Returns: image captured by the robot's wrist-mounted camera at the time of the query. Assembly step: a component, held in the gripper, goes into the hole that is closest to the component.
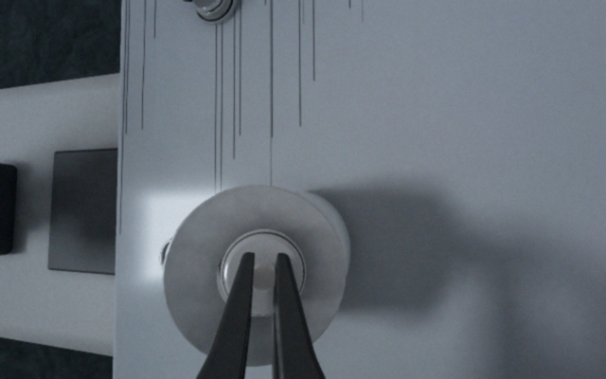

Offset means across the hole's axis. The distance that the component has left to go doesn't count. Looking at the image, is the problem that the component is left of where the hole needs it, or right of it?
It's right of it.
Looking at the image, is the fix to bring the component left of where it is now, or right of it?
The fix is to bring it left.
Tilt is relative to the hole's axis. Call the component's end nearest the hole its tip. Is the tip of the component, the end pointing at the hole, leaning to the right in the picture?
Yes
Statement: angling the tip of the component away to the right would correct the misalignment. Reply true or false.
false
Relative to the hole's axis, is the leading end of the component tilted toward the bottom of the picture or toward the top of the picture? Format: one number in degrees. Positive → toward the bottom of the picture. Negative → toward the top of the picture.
5.3
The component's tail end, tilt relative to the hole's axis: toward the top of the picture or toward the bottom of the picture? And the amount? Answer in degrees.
5.3° up
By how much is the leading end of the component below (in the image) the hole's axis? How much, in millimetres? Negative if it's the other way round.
-4.0
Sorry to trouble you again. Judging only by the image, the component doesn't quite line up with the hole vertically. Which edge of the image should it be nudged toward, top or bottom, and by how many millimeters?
Bottom, 4.0 mm
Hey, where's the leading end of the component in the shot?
(263, 270)
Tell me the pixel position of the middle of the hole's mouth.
(257, 276)
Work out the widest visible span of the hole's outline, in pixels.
82
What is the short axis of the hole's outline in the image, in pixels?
78
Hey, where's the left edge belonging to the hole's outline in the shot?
(216, 278)
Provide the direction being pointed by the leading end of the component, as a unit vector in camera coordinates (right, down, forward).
[-0.11, 0.07, 0.99]
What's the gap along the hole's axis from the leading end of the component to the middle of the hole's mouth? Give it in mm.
Can't tell exactly from nearly end-on: roughly 4 to 20 mm. A side view would help.
